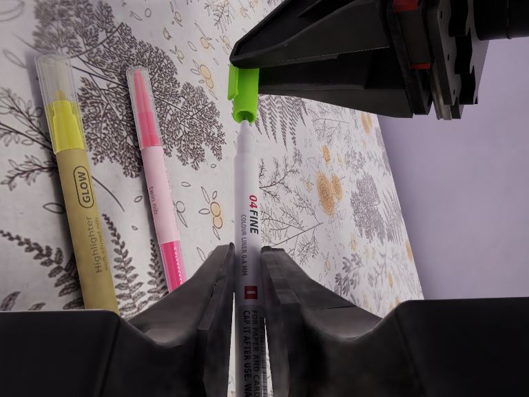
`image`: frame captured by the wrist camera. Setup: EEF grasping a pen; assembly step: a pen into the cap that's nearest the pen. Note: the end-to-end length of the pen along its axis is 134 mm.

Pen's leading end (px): (244, 116)
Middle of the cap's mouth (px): (244, 116)
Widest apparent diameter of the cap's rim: 18 px
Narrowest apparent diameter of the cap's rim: 12 px
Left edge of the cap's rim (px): (235, 116)
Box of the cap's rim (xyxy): [235, 110, 253, 122]
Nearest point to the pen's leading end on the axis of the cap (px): (244, 122)
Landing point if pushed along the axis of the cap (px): (245, 110)
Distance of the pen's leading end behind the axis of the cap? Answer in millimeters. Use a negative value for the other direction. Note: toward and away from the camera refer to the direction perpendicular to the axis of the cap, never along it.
-4.3
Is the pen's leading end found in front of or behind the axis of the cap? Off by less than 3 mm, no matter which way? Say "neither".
In front
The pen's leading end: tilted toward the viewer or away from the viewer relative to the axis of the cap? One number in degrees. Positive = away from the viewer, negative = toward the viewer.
1
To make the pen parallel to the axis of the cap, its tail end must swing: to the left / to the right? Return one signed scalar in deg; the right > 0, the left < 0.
-4
